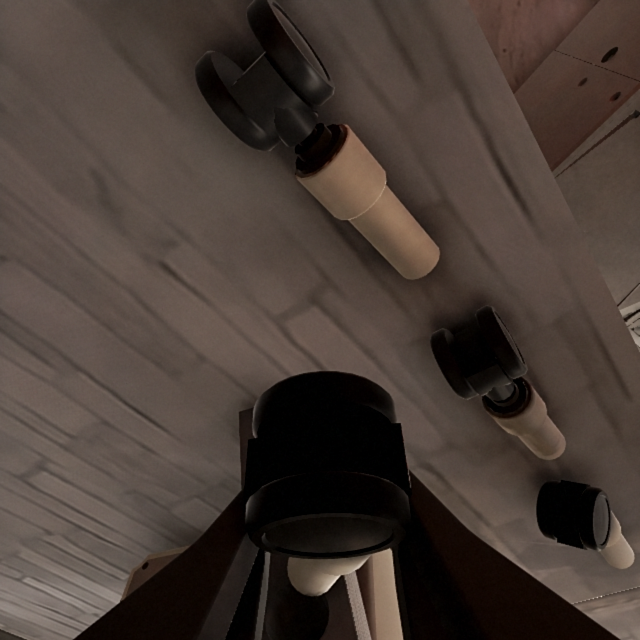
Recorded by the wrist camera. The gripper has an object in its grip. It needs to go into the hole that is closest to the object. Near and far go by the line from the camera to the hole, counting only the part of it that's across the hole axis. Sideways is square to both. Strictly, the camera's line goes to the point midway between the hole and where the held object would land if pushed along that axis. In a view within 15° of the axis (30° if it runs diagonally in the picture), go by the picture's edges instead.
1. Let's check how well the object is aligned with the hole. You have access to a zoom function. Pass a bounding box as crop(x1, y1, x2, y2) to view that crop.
crop(120, 310, 450, 640)
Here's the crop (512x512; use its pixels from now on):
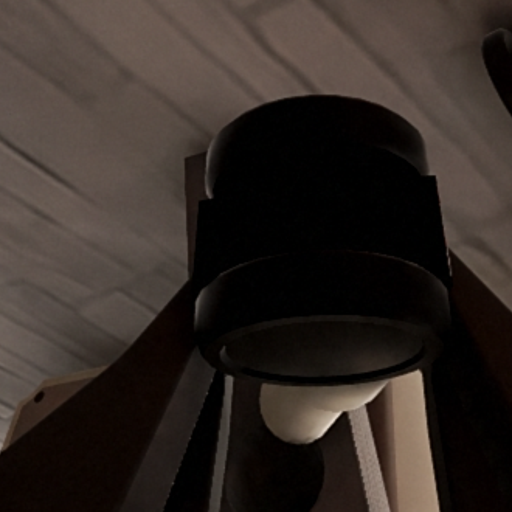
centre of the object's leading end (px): (297, 400)
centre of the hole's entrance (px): (274, 473)
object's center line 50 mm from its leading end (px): (348, 319)
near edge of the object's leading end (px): (314, 440)
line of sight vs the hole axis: 27°
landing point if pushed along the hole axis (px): (302, 410)

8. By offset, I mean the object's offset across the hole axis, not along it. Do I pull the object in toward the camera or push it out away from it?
Pull it in toward the camera, 7.4 mm.

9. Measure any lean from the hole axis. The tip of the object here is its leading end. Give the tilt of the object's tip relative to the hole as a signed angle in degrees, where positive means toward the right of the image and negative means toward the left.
-12°

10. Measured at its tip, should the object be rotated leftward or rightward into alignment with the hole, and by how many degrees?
Rightward, 12°

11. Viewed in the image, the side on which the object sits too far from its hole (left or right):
Right

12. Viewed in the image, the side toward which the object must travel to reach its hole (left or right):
Left

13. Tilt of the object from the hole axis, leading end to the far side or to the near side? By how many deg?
far side, 24°

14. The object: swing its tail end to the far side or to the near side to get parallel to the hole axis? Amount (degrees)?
far side, 24°
